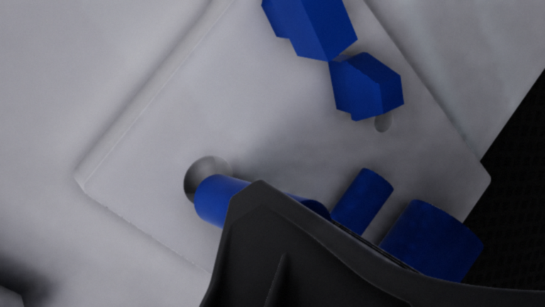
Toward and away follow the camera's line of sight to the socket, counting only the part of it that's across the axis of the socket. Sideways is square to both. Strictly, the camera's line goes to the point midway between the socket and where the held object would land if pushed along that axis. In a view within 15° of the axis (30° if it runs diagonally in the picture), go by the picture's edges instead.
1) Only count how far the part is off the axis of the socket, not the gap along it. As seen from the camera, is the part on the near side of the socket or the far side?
far
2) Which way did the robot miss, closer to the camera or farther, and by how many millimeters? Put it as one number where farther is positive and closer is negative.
+3.8 mm
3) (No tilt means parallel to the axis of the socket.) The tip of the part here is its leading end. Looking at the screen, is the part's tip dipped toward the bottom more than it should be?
Yes
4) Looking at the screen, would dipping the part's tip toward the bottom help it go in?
No
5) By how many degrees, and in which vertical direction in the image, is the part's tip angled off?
8° down
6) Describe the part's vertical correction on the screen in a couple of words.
Move it up
